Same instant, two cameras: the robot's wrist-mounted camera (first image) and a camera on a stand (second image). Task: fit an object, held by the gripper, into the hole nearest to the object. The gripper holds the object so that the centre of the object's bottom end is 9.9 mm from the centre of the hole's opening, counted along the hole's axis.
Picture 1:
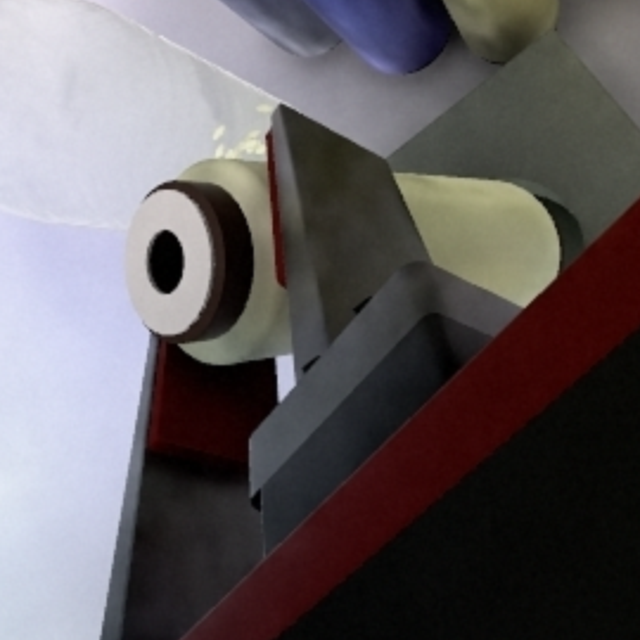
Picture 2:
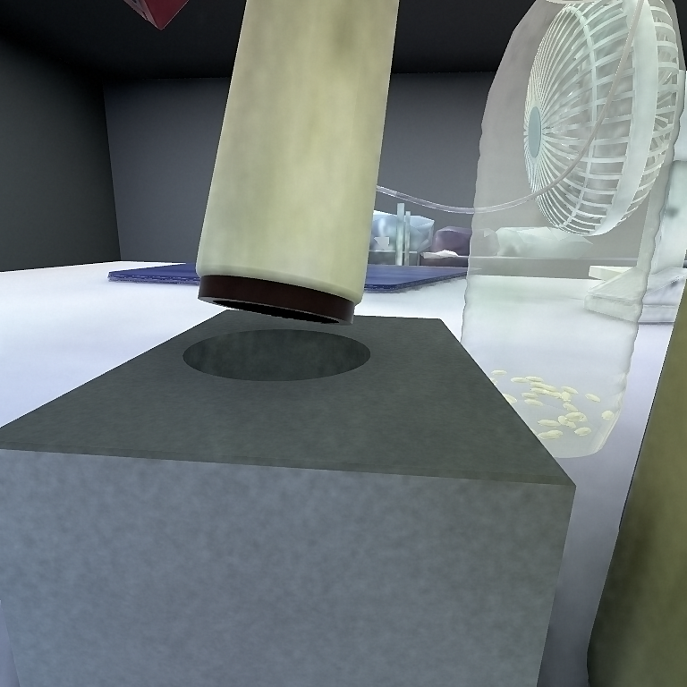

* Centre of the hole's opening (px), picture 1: [506, 252]
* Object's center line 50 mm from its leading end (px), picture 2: [308, 121]
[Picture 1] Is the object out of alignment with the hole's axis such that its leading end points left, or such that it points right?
Right
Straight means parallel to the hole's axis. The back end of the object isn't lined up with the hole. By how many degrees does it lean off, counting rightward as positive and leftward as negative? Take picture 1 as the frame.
-17°
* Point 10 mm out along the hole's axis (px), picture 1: [500, 250]
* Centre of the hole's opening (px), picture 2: [279, 349]
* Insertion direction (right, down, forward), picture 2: [-0.03, 0.97, 0.26]
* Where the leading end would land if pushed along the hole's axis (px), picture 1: [507, 253]
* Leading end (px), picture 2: [277, 312]
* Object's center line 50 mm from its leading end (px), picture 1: [407, 254]
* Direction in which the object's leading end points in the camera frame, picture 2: [-0.16, 0.99, -0.02]
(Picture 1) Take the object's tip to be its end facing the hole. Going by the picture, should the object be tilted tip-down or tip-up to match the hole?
tip-down
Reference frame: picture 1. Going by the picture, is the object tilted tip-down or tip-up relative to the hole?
tip-up
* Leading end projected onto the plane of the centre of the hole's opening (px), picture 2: [277, 349]
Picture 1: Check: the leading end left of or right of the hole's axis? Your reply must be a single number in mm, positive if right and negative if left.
+0.4
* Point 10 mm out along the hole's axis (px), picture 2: [279, 312]
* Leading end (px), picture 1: [501, 251]
